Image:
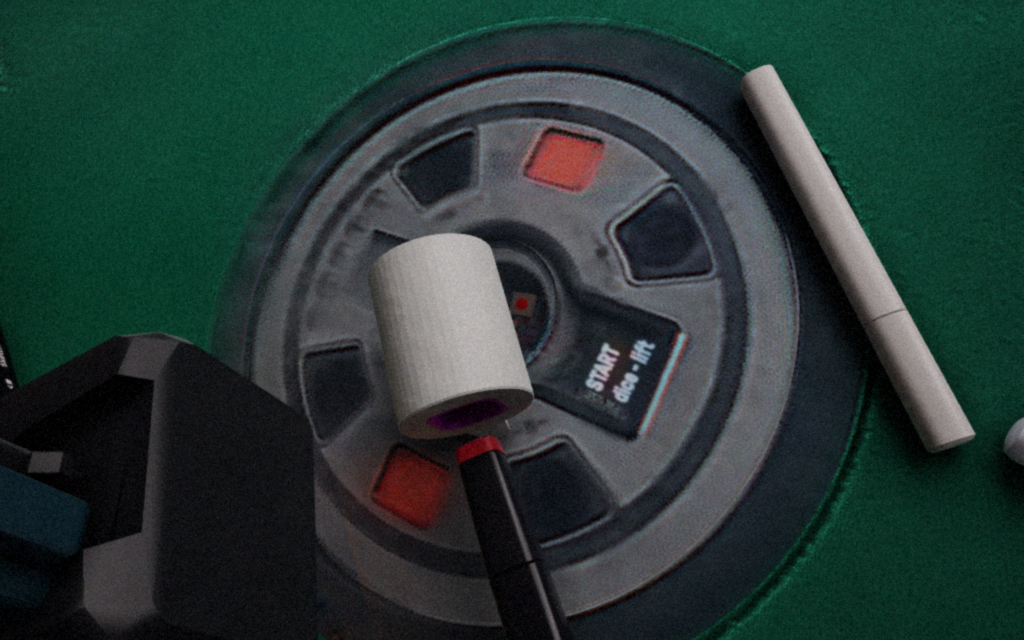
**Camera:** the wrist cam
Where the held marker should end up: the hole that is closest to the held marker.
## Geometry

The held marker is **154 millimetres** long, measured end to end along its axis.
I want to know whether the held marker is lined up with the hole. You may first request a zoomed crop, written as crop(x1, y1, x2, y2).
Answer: crop(320, 310, 600, 590)
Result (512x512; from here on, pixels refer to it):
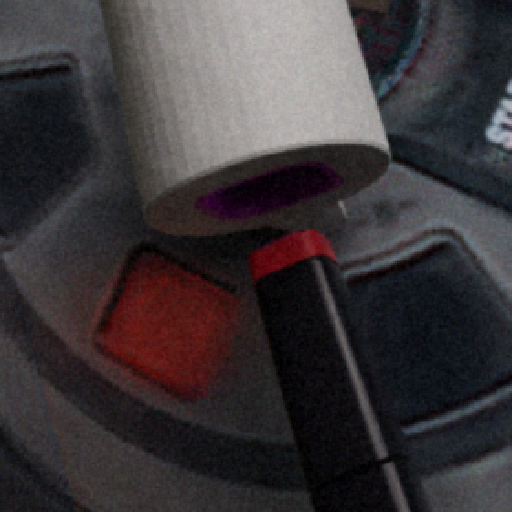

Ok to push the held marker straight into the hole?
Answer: No. Swing the held marker's back end 3.8° left and 4.7° to the far side, pivoting on its leading end. Move the held marker 8.5 mm to the near side. Then guide it straight in.
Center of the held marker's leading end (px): (287, 246)
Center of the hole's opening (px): (270, 192)
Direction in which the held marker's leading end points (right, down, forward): [-0.32, -0.83, 0.45]
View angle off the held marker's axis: 71.8°

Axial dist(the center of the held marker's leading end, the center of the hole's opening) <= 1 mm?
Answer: No
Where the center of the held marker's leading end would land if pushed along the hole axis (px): (276, 206)
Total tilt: 6.0°
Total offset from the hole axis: 8.5 mm
